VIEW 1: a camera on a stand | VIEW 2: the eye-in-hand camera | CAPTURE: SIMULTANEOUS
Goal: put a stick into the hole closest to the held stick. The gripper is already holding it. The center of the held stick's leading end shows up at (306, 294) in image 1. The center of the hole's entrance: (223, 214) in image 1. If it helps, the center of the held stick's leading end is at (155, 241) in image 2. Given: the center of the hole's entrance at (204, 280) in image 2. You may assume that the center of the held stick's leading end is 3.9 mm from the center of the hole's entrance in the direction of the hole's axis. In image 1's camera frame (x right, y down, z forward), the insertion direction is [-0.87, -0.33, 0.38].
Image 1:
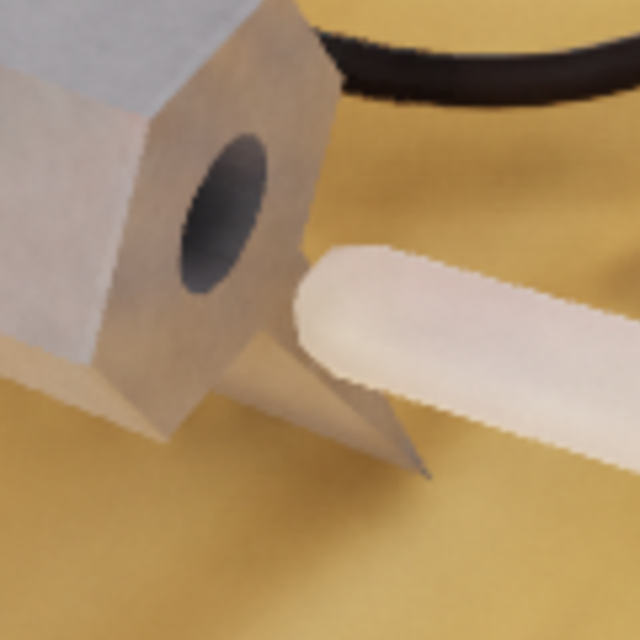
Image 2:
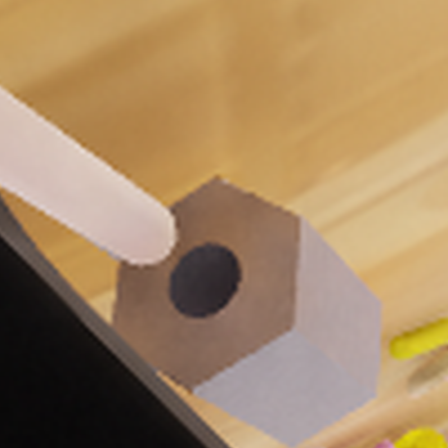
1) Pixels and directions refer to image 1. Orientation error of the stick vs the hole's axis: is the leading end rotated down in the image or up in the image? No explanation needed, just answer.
down
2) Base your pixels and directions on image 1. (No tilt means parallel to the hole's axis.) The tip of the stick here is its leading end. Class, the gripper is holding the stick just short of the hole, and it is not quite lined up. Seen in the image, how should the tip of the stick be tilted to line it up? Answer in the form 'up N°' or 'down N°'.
up 3.2°
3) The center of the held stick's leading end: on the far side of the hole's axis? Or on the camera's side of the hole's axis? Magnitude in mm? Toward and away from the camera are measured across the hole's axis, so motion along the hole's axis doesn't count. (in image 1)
far side, 6.2 mm
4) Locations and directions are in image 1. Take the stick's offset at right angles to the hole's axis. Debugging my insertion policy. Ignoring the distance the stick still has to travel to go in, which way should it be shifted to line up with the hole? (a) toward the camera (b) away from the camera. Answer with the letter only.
a
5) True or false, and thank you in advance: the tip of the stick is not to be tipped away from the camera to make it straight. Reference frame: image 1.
True
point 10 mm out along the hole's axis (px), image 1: (381, 274)
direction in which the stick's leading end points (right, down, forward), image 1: [-0.87, -0.27, 0.42]
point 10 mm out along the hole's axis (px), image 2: (172, 255)
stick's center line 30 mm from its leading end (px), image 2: (43, 163)
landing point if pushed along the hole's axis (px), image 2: (168, 251)
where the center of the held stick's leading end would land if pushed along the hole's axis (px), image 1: (248, 271)
